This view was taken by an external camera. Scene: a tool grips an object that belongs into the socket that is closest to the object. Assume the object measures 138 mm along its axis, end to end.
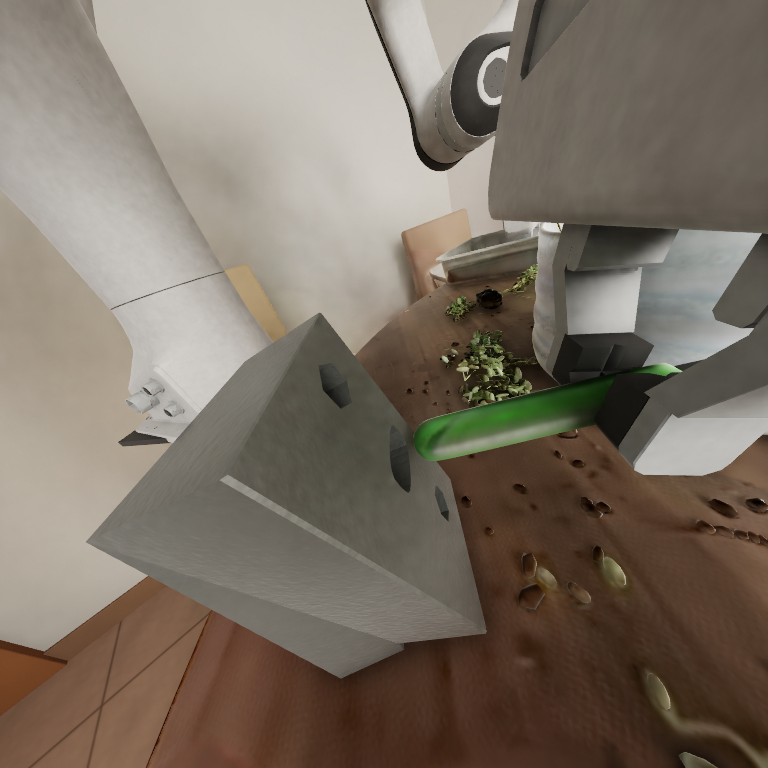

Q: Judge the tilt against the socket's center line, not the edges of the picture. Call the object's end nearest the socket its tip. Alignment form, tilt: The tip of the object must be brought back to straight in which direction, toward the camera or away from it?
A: The tip must be brought back 3° away from the camera.

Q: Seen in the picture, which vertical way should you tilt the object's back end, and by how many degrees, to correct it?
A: Up, 8°

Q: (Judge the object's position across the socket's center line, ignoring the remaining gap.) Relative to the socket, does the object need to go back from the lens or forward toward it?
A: Forward toward the lens, 9.5 mm.

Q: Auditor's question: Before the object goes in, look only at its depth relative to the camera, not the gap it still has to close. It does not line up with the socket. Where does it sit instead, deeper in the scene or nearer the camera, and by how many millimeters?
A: Deeper in the scene, 9.5 mm

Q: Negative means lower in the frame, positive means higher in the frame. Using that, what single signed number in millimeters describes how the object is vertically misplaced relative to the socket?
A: +2.2 mm

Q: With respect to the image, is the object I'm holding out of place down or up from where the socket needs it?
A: up
